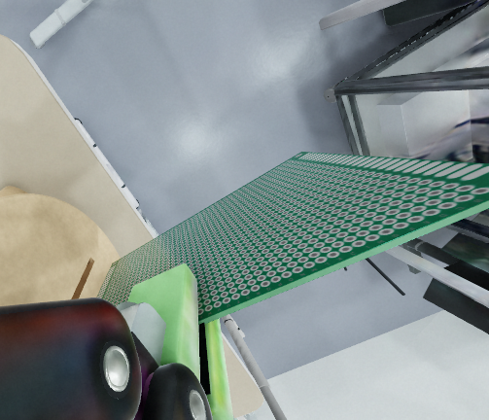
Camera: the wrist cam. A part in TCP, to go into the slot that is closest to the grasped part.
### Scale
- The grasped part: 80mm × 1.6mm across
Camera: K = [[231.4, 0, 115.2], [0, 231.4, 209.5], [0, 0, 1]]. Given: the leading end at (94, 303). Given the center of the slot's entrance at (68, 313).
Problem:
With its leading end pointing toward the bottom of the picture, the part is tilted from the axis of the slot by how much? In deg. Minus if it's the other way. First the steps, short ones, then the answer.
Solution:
Leading end at (94, 303)
50 mm back along its center line: (182, 257)
If it were straight, that would be at (189, 279)
The difference has a component of 24.4 px toward the top of the picture
At about 2.56 px/mm, that's 24.4 / 2.56 = 9.5 mm
Its back end leans asin(9.5 / 50) = 11° that way, so its leading end points toward the bottom of the picture
Final answer: 11

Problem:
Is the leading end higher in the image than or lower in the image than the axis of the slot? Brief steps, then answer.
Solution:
Leading end at (94, 303), slot at (68, 313)
Gap along the axis ≈ 19.7 mm
Pushed straight in, it lands at (67, 310)
Its miss has a component of 3.0 px toward the top of the picture
Scale that way ≈ 1.99 px/mm
Offset = 3.0 / 1.99 = 1.5 mm
Final answer: Higher

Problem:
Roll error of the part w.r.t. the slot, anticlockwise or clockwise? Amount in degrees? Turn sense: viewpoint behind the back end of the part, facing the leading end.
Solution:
Clockwise, 13°

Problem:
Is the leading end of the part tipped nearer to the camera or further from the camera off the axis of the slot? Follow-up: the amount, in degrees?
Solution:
Nearer, 5°
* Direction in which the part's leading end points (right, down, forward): [-0.78, 0.53, 0.33]
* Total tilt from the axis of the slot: 12°
